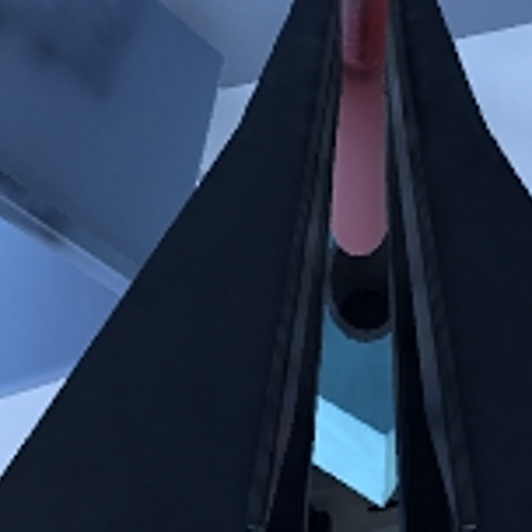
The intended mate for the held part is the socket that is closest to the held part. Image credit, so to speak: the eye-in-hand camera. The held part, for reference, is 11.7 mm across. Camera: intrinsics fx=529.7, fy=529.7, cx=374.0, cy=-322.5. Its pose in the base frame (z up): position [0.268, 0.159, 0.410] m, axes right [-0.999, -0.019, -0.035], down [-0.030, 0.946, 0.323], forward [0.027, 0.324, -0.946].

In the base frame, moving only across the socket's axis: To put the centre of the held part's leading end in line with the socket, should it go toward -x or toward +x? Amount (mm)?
-x, 1.7 mm
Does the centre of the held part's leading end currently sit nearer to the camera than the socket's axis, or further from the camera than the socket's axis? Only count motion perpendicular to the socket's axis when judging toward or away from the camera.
Nearer
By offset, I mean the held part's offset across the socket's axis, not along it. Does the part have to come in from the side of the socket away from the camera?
No
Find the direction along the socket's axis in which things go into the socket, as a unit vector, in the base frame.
[0.00, 1.00, 0.00]
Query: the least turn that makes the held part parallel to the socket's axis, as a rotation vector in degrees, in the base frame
[-1, 0, 0]
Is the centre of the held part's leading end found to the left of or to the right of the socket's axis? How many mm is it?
Left, 1.7 mm
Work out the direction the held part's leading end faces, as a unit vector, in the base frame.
[0.00, 1.00, 0.02]
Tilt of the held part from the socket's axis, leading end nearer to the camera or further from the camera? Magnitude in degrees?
Nearer, 1.1 degrees
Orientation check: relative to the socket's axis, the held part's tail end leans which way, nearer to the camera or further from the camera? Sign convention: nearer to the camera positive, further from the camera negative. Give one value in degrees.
-1.1
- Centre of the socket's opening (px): [366, 276]
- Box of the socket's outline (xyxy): [330, 229, 402, 330]
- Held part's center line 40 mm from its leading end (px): [362, 79]
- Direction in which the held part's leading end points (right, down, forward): [-0.02, 0.95, 0.31]
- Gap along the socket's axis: 23.0 mm
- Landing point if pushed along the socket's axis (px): [358, 289]
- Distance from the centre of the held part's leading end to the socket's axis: 2.6 mm
